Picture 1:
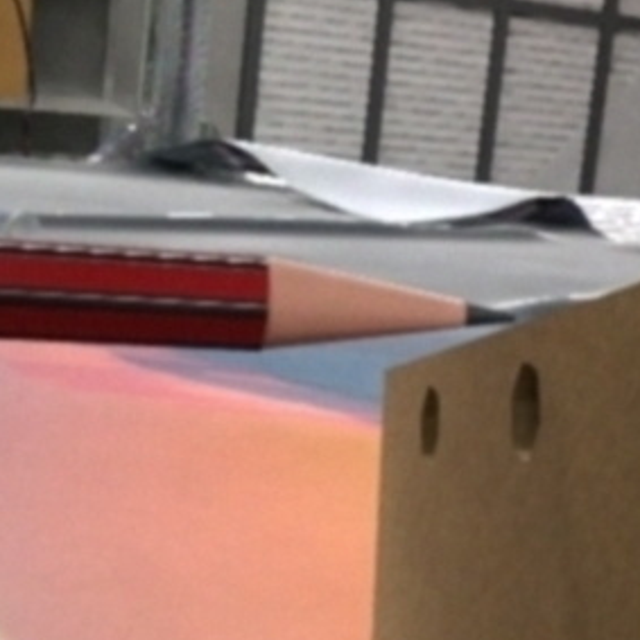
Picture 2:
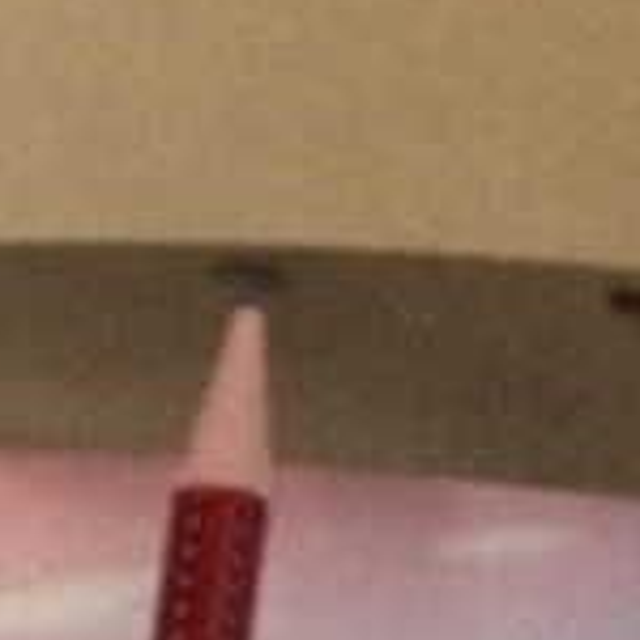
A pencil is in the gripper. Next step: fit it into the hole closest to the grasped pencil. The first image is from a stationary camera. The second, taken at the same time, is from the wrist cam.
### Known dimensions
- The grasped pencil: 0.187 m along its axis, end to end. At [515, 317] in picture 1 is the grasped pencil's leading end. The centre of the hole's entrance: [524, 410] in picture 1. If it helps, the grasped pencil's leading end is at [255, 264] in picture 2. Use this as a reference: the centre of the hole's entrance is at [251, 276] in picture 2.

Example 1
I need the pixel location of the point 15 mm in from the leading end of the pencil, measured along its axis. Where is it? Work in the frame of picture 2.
[229, 446]
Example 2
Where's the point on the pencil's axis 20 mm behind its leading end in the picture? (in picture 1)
[248, 302]
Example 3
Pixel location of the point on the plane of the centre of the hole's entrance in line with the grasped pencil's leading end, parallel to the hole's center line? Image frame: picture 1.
[537, 319]
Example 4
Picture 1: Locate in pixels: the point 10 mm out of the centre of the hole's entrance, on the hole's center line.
[397, 404]
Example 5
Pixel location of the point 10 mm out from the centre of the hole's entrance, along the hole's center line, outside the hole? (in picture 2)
[234, 389]
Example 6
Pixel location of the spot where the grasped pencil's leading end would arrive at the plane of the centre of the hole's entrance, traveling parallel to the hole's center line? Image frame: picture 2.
[259, 244]
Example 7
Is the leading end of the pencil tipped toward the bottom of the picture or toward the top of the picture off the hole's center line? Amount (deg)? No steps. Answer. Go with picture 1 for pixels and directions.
1° up
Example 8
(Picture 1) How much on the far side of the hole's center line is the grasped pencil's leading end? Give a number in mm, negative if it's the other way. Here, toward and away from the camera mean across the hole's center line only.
-1.7
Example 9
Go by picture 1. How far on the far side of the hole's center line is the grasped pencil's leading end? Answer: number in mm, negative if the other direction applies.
-1.7
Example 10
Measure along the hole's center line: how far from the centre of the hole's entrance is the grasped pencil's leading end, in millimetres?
1.7 mm
